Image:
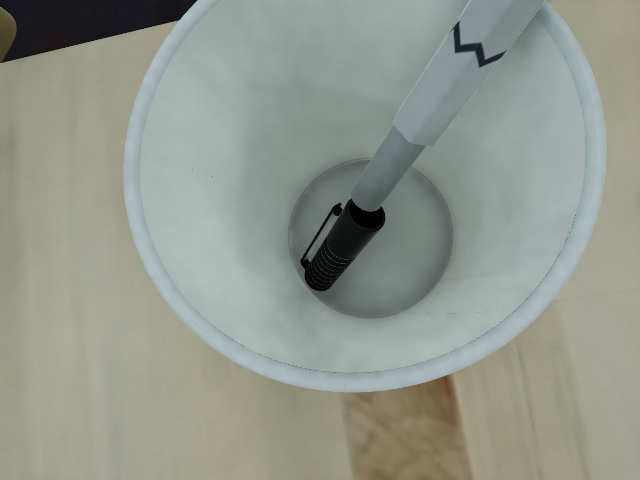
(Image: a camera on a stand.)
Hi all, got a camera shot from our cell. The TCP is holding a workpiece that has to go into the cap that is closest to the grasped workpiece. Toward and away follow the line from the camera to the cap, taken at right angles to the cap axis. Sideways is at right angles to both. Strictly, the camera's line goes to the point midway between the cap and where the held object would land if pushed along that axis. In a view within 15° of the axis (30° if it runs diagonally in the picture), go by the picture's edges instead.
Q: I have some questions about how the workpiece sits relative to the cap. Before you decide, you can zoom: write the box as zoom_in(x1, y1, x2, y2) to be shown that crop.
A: zoom_in(300, 100, 450, 250)
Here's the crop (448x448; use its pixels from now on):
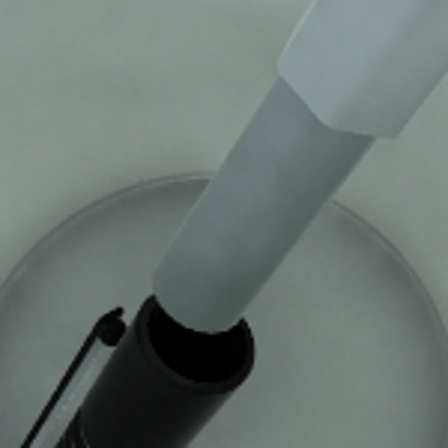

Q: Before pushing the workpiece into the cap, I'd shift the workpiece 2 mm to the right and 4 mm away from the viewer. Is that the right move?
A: Not yet. Swing the workpiece's tail end 4° toward the viewer, pivoting on its leading end. Then make that move, and slide it straight in.

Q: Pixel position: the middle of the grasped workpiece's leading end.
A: (197, 291)

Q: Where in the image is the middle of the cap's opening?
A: (197, 336)

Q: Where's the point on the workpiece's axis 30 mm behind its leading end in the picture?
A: (367, 51)

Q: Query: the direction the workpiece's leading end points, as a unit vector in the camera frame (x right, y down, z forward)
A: [-0.34, 0.52, 0.78]

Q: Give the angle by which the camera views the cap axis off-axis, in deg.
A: 40°

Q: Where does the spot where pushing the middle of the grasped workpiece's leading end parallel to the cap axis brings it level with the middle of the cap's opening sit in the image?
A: (159, 346)

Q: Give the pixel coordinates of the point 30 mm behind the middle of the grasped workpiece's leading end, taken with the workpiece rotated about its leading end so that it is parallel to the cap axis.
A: (354, 66)
